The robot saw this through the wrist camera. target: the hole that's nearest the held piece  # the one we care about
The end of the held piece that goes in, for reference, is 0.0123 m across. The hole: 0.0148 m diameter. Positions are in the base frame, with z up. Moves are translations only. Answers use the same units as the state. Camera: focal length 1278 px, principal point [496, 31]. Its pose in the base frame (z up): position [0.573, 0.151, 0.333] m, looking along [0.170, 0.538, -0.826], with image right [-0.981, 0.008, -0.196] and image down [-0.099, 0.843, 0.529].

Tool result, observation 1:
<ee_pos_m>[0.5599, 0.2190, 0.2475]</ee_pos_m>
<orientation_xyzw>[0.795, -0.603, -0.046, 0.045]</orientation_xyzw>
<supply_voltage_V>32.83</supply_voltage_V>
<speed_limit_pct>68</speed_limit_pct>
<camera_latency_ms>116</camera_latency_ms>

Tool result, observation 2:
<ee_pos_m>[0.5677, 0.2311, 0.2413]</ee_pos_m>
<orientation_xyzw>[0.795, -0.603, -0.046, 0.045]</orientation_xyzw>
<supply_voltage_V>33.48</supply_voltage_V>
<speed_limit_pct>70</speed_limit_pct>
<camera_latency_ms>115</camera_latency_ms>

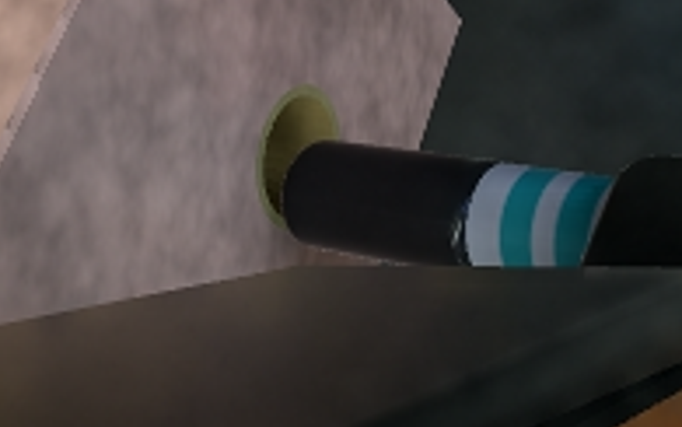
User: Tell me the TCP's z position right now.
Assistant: 0.2413
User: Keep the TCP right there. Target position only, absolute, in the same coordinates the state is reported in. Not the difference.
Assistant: [0.5677, 0.2311, 0.2413]
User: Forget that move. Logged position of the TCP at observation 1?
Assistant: [0.5599, 0.2190, 0.2475]
